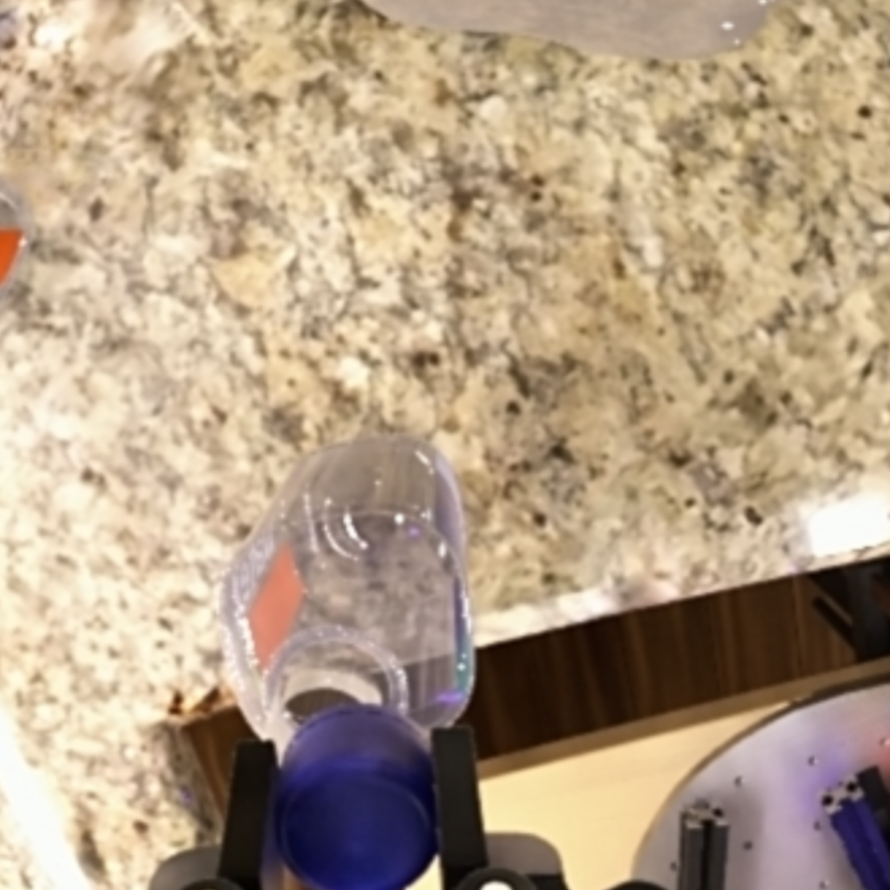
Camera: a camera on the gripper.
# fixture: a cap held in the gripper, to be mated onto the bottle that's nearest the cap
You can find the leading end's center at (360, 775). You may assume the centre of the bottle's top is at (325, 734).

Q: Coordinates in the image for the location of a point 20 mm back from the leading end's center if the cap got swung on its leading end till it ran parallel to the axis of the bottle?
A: (352, 832)
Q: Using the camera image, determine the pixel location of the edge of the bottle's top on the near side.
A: (334, 679)
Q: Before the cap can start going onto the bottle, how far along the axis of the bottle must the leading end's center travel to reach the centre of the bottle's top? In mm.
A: 15.6 mm
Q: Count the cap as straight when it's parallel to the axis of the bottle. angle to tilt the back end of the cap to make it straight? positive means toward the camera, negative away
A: -3°
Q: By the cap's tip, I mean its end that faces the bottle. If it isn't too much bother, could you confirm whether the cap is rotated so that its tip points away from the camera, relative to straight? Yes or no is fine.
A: Yes
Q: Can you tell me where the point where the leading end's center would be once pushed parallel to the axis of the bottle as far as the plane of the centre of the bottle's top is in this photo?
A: (365, 737)
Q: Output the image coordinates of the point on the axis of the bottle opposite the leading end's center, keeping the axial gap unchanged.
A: (317, 772)
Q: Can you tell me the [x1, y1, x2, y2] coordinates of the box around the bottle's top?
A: [265, 679, 385, 787]
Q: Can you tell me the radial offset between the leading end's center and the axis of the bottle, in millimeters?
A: 8.3 mm
